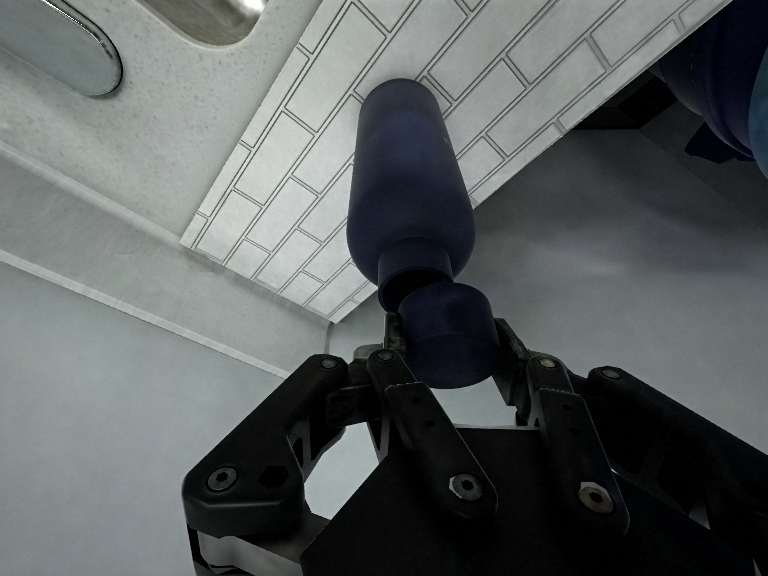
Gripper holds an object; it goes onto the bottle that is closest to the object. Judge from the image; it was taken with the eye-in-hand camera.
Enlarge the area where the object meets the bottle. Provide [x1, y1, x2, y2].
[380, 200, 590, 410]
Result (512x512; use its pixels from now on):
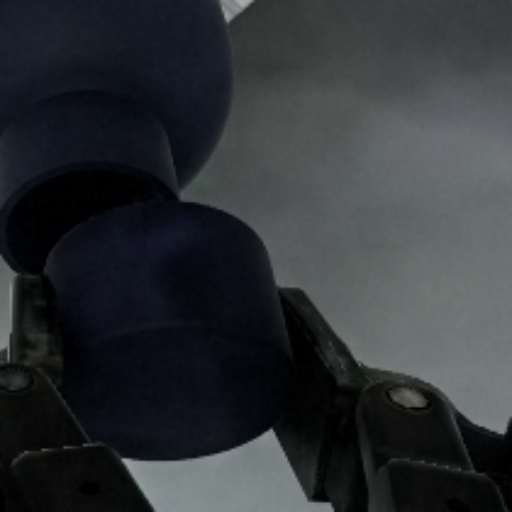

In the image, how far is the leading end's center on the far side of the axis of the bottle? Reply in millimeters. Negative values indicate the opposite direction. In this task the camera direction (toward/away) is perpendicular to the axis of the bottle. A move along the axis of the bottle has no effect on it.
5.2

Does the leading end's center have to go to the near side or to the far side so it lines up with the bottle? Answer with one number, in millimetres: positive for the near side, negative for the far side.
5.2

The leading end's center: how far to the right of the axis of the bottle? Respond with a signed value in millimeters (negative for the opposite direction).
11.2

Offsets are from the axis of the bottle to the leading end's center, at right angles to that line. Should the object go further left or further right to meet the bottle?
left

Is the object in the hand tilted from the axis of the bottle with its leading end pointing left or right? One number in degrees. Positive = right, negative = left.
1.8

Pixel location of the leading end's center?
(154, 276)

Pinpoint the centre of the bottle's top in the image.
(89, 232)

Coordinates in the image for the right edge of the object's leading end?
(269, 265)

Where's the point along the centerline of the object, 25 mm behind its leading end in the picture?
(167, 389)

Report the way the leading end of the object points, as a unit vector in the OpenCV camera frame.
[0.02, -0.72, 0.69]

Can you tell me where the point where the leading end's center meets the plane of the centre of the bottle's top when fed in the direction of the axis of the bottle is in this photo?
(149, 243)

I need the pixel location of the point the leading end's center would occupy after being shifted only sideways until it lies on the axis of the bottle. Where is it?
(92, 265)
